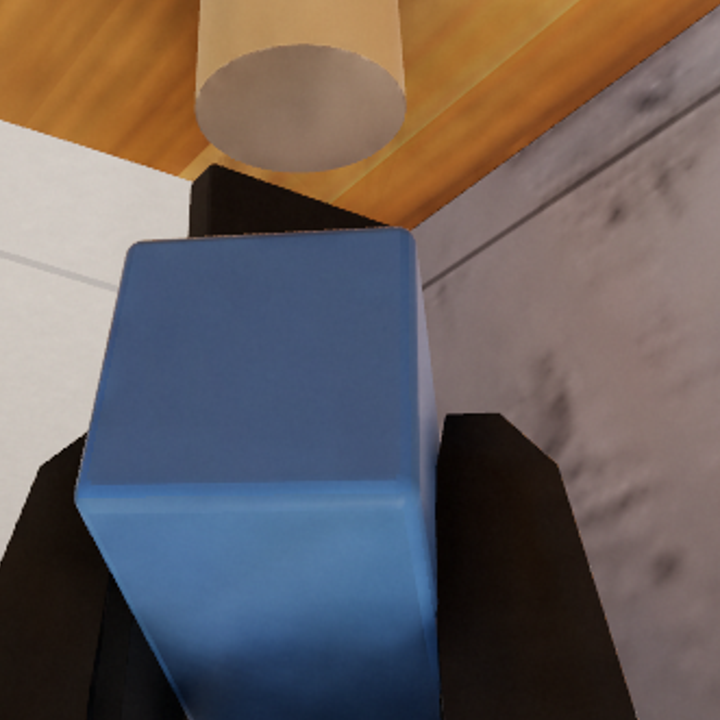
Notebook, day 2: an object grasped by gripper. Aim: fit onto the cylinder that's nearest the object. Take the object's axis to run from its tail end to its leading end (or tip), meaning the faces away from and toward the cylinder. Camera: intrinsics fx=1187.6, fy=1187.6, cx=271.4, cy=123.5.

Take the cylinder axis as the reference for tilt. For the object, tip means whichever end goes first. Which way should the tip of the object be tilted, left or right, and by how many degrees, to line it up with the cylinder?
Left, 4 degrees

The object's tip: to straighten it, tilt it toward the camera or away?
Toward, by 11°.

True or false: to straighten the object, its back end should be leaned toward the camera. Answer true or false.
false

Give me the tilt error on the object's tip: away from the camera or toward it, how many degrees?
Away from the camera, 11°

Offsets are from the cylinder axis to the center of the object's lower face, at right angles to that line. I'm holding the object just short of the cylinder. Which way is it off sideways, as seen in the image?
Right.
